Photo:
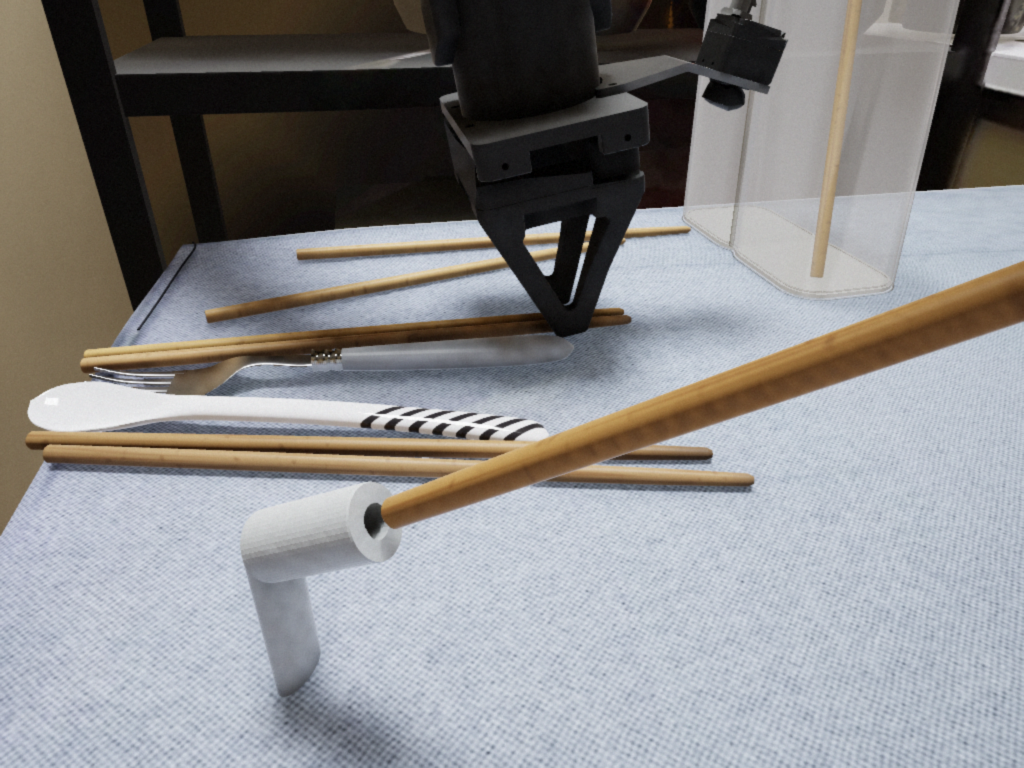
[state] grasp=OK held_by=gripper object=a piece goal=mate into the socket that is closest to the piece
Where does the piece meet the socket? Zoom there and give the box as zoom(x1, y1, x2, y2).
zoom(310, 390, 490, 570)
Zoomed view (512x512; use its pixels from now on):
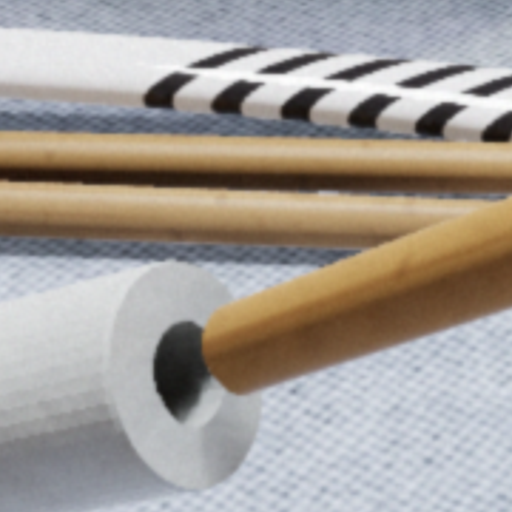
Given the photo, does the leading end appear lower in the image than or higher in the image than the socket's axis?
higher
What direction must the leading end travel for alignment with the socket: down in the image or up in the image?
down
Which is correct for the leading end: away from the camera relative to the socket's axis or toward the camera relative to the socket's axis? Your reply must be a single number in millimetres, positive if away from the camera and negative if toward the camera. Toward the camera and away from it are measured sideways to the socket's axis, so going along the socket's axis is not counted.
0.6
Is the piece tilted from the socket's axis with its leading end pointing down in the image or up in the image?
down
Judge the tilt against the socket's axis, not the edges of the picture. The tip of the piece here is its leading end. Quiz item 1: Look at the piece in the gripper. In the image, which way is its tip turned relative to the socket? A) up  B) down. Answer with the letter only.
B
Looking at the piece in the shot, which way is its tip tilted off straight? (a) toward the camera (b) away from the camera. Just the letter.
b
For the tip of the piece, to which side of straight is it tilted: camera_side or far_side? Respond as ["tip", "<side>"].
["tip", "far_side"]
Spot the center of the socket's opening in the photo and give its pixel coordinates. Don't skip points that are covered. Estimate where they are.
(189, 373)
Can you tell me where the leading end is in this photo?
(232, 351)
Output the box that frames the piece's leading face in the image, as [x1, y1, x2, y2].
[196, 305, 266, 397]
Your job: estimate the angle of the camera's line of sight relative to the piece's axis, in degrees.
45°
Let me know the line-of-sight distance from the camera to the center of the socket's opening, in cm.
14.7 cm
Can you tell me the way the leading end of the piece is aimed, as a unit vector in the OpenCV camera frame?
[-0.77, 0.34, 0.54]
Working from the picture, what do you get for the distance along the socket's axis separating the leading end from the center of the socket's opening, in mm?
3.6 mm
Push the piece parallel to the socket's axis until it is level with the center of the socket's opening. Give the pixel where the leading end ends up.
(192, 360)
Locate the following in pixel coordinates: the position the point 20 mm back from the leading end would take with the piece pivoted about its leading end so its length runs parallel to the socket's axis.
(469, 296)
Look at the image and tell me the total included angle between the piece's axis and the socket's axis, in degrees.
8°
